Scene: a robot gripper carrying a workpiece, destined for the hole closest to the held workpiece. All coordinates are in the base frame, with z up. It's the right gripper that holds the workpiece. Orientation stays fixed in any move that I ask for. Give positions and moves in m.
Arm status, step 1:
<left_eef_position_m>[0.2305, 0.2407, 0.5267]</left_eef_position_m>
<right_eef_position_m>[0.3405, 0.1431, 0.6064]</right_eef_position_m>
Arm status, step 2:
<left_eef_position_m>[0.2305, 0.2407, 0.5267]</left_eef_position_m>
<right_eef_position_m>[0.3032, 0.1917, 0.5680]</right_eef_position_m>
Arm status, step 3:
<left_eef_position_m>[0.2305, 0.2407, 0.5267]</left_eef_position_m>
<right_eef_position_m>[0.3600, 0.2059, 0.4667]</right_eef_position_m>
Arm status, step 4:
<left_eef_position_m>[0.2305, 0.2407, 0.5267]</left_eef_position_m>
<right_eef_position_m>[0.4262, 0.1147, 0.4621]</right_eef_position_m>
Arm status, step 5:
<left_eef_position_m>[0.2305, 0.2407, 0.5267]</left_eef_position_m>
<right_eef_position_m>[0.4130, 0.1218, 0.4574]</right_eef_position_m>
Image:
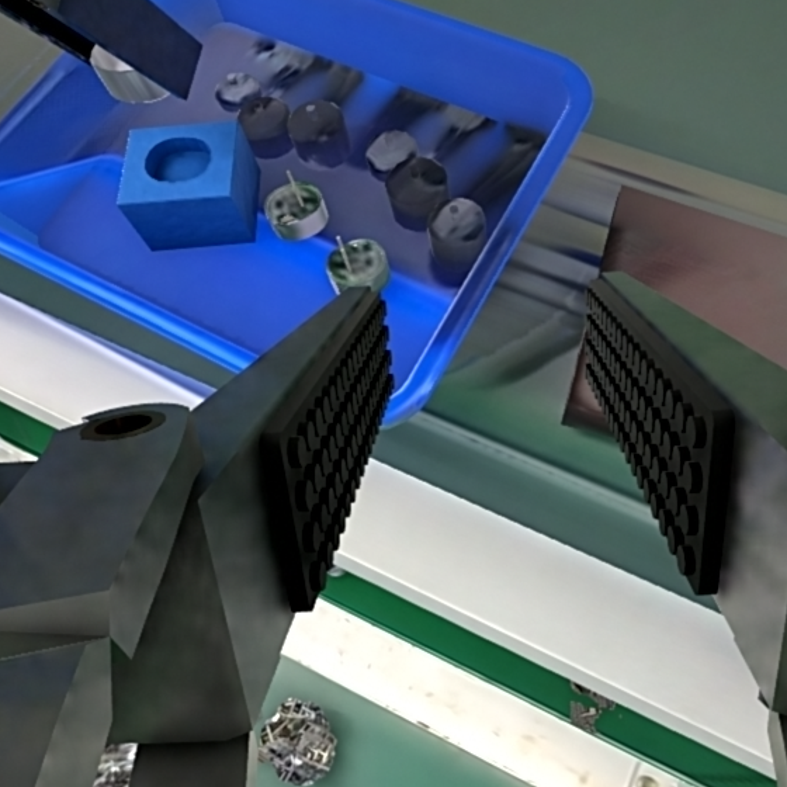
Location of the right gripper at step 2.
[0.3032, 0.1917, 0.5680]
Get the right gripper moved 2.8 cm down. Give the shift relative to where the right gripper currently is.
[0.0000, 0.0000, -0.0280]
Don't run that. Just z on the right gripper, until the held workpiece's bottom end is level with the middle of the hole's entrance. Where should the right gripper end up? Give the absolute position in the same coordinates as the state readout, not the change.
[0.4130, 0.1218, 0.4197]
